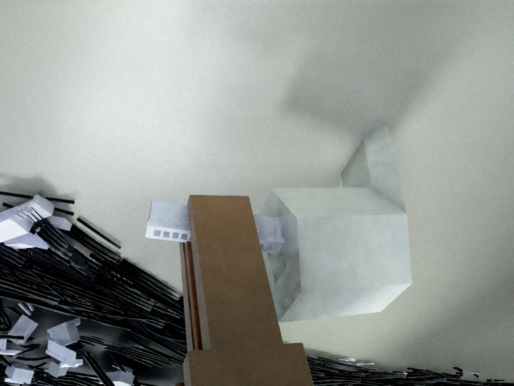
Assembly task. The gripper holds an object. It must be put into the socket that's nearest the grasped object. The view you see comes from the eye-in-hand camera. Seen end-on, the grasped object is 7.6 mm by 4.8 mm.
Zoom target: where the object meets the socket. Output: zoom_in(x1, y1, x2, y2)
zoom_in(120, 150, 300, 330)
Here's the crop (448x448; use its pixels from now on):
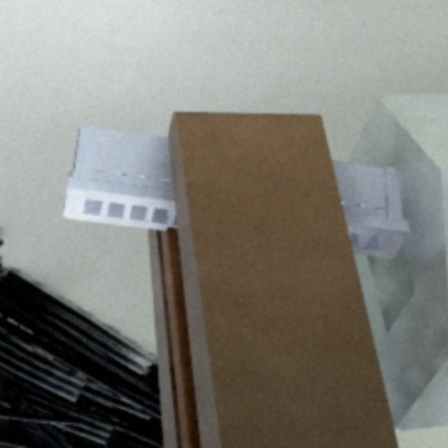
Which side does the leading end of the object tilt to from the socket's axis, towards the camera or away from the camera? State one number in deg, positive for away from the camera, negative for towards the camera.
-7.3
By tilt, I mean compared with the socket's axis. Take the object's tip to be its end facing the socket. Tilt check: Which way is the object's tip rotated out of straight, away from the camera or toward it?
The tip is rotated 7.3° toward the camera.
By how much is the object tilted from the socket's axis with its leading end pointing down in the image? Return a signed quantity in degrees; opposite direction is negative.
9.8
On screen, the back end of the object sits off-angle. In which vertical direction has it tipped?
Up
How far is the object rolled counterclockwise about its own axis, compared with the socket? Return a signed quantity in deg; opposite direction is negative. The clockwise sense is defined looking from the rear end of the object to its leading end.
1.9
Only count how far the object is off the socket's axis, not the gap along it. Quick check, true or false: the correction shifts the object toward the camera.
False
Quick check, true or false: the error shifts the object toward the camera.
True
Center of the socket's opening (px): (386, 261)
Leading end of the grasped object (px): (400, 212)
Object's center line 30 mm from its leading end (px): (82, 170)
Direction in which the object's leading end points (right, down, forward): [0.97, 0.14, 0.21]
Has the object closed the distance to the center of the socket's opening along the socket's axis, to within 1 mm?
Yes
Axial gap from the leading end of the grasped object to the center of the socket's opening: 0.000 m
